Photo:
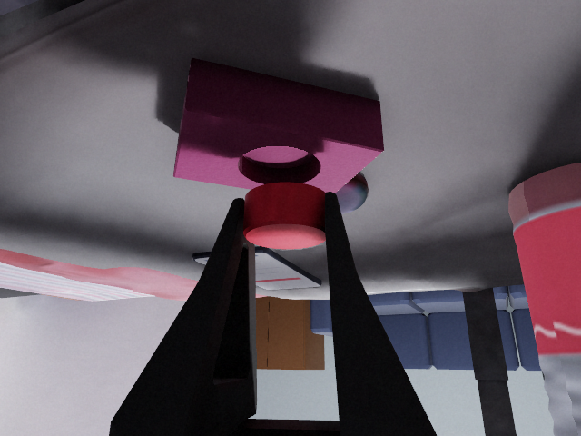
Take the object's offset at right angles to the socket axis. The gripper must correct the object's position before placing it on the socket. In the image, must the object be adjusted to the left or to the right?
To the left
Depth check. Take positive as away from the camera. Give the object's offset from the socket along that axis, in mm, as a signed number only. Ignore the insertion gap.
-5
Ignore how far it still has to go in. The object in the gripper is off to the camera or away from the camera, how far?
To the camera, 5 mm.
